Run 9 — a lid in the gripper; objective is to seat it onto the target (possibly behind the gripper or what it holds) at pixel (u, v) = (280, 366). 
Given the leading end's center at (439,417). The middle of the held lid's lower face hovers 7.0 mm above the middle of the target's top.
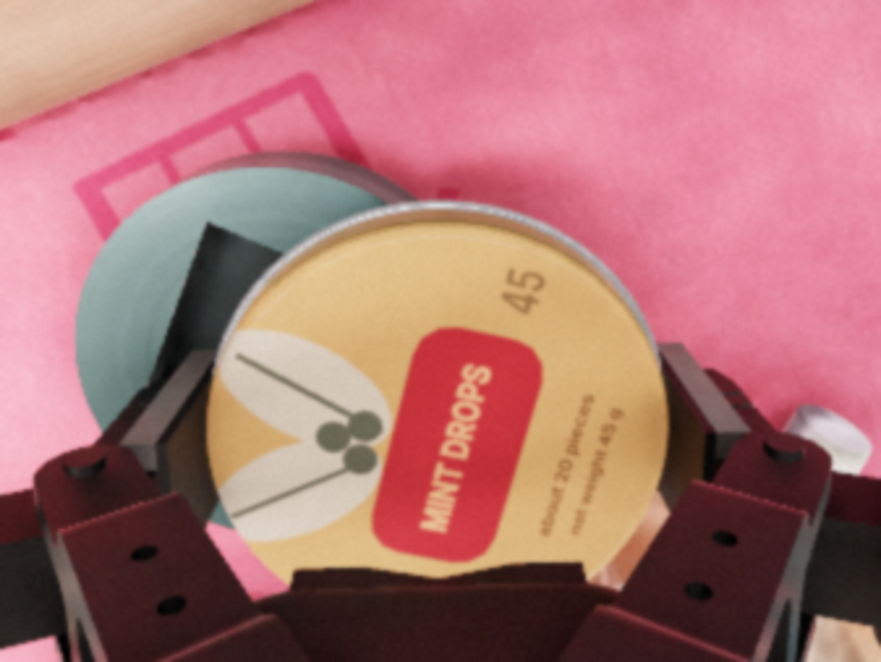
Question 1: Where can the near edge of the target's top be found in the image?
(330,175)
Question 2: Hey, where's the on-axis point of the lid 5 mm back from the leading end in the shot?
(439,433)
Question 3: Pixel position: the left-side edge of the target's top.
(74,309)
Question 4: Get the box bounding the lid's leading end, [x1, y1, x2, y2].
[211, 199, 664, 603]
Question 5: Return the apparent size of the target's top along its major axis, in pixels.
414 px
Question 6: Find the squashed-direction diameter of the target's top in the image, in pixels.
361 px
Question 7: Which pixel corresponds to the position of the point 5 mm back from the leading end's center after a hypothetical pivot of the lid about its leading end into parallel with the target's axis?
(438,433)
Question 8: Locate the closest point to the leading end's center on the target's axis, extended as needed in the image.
(270,386)
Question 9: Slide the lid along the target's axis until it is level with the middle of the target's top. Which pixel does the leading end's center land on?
(442,396)
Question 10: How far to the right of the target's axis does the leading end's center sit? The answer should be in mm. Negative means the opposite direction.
29.4
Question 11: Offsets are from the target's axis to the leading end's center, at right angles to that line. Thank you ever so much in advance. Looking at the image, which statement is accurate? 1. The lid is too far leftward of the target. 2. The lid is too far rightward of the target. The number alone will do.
2
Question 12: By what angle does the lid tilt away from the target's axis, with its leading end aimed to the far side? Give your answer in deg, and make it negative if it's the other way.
2
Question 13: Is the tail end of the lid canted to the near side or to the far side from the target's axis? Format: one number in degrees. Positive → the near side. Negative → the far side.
2
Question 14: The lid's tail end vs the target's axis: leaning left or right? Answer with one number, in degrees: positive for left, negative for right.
-3
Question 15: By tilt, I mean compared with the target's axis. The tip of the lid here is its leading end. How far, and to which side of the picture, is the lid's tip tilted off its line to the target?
3° to the left
